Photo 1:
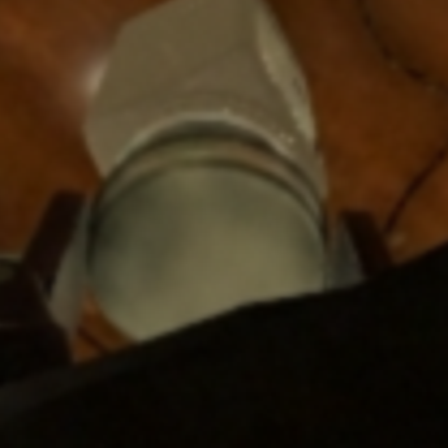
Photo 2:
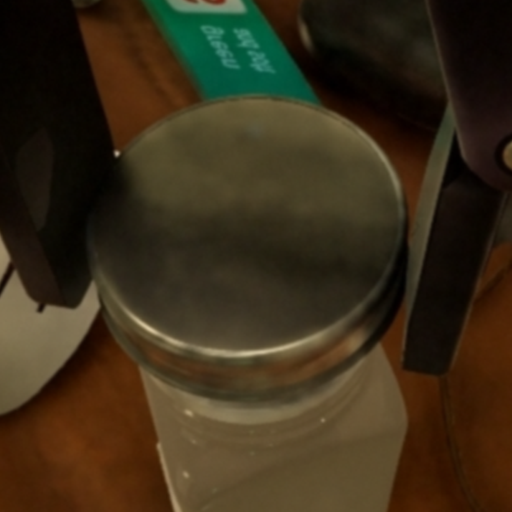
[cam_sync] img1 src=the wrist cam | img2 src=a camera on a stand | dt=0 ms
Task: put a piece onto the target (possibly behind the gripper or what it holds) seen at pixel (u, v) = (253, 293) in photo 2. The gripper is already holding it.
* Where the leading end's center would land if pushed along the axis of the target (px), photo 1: (208, 213)
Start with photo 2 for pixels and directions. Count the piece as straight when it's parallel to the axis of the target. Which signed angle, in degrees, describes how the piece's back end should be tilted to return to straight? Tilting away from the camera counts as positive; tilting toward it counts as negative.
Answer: +2°
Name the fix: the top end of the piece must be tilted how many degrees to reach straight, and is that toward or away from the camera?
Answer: 2 degrees away from the camera
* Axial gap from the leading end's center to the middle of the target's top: 10 mm
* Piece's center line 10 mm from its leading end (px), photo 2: (247, 218)
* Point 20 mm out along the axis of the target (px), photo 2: (244, 214)
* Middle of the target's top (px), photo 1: (205, 212)
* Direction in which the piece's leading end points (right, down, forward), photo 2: [0.02, 0.50, 0.86]
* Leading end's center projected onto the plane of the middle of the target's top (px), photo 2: (257, 295)
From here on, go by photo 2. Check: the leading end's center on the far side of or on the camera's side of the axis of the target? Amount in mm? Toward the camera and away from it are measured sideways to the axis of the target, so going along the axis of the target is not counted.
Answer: 0 mm
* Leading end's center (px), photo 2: (253, 257)
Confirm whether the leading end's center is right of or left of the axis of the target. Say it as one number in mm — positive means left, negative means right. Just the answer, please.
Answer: -1
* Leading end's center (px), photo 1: (208, 238)
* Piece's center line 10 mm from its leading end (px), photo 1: (206, 266)
